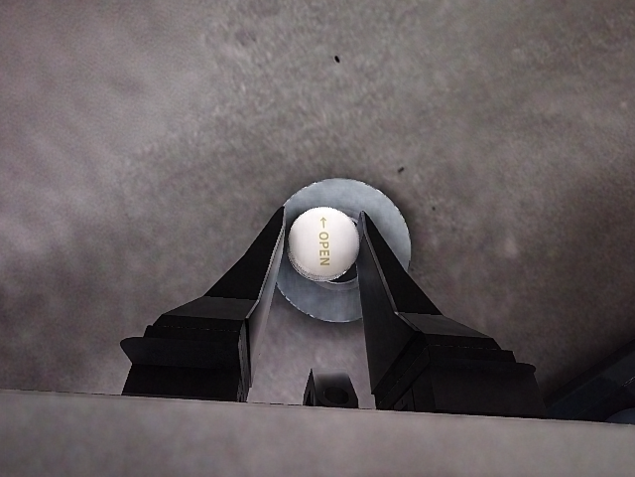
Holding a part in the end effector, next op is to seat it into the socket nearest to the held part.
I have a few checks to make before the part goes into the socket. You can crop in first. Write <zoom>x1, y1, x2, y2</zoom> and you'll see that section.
<zoom>230, 150, 420, 340</zoom>
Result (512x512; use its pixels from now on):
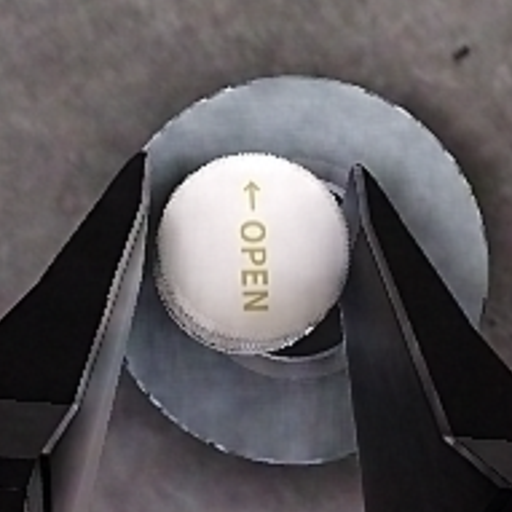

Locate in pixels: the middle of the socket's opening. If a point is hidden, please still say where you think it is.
(295,268)

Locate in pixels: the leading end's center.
(245,264)

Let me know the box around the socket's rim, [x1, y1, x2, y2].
[202, 175, 388, 361]

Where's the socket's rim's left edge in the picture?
(202,268)

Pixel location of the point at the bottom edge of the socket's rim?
(295,361)

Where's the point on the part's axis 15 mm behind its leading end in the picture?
(255,245)

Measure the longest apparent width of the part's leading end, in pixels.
180 px

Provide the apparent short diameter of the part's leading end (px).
175 px

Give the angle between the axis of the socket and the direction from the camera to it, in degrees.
4.2°

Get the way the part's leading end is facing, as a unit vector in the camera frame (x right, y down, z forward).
[-0.10, 0.22, 0.97]

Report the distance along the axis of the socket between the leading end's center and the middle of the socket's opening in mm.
Hard to tell from nearly end-on: roughly 1 to 19 mm. A look from the side would settle it.

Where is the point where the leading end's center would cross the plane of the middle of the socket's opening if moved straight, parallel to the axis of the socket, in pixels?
(244,265)

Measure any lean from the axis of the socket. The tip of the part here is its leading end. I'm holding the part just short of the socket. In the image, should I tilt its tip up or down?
Up

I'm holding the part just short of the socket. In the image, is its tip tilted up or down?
Down

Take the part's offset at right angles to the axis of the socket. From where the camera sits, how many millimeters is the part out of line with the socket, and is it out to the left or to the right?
8.8 mm, to the left

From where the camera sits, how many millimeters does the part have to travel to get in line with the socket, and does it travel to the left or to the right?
8.8 mm, to the right

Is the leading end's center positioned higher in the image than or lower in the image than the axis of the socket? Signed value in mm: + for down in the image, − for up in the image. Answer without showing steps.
-0.4

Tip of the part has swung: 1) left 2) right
1

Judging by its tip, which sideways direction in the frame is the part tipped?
Left
